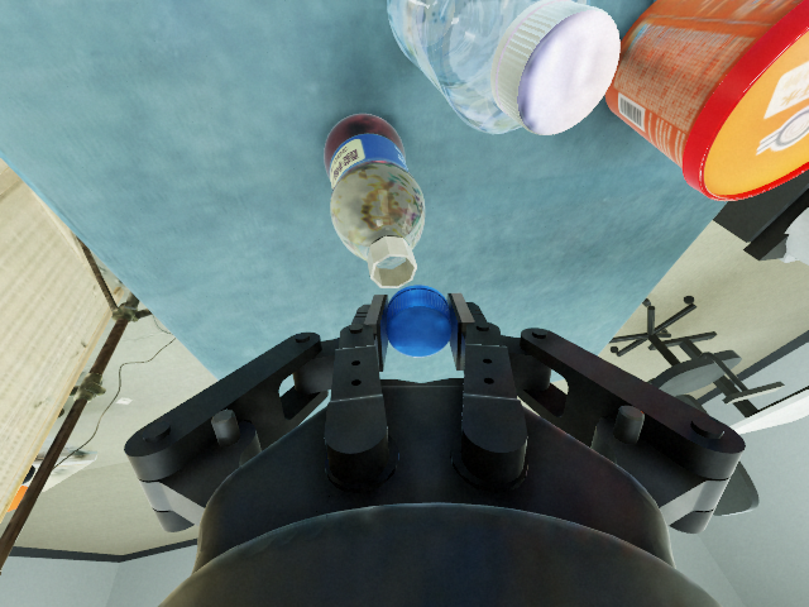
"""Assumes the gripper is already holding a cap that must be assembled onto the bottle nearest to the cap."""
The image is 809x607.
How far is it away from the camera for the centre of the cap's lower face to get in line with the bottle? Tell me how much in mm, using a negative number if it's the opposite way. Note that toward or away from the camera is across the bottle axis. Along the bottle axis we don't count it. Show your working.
Leading end at [417, 311], bottle at [393, 272]
Gap along the axis ≈ 23.2 mm
Pushed straight on, it lands at [408, 279]
Its miss has a component of 11.2 px away from the camera
Scale that way ≈ 1.34 px/mm
Offset = 11.2 / 1.34 = 8.4 mm
Answer: -8.4
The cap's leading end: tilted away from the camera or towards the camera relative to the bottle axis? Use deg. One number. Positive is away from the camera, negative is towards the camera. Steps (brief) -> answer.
Leading end at [417, 311]
10 mm back along its center line: [418, 323]
If it were straight, that would be at [422, 327]
The difference has a component of 4.0 px towards the camera
At about 1.25 px/mm, that's 4.0 / 1.25 = 3.2 mm
Its rear end leans asin(3.2 / 10) = 19° that way, so its leading end points away from the camera
Answer: 19
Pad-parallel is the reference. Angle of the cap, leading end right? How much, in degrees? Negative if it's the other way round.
-1
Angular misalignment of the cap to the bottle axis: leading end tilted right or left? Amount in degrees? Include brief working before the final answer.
Leading end at [417, 311]
10 mm back along its center line: [418, 323]
If it were straight, that would be at [422, 327]
The difference has a component of 2.8 px left
At about 2.12 px/mm, that's 2.8 / 2.12 = 1.3 mm
Its rear end leans asin(1.3 / 10) = 7° that way, so its leading end points right
Answer: 7 degrees right
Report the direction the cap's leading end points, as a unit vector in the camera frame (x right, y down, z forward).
[0.01, -0.53, 0.85]
